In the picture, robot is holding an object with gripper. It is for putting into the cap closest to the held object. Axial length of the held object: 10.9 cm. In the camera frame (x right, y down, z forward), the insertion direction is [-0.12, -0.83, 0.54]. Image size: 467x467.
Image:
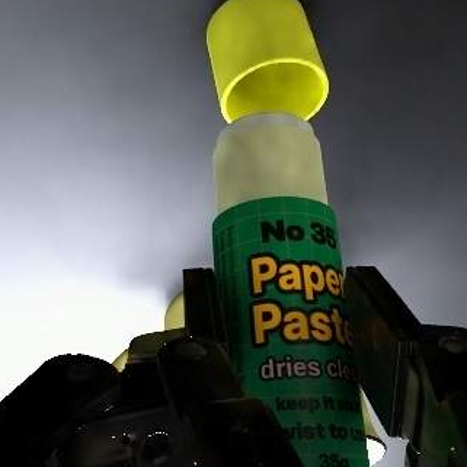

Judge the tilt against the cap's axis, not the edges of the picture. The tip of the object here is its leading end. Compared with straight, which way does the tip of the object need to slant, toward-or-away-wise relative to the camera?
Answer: Away from the camera
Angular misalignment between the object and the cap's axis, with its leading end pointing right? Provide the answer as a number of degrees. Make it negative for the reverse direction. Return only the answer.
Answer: 8
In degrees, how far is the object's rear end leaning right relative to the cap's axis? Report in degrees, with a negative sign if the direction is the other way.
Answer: -8
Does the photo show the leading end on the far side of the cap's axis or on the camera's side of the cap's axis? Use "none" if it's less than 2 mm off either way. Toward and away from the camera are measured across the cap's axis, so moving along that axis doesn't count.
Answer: camera's side
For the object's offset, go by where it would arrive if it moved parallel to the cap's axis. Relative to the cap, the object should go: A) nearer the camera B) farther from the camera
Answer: B
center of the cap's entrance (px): (274, 98)
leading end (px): (264, 137)
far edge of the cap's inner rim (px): (282, 128)
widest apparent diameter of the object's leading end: 97 px
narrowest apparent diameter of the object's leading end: 50 px
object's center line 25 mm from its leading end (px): (273, 225)
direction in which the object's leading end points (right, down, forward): [-0.03, -0.91, 0.42]
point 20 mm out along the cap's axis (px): (290, 154)
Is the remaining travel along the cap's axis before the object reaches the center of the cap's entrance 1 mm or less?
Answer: no
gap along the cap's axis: 18.7 mm
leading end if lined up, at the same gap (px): (289, 150)
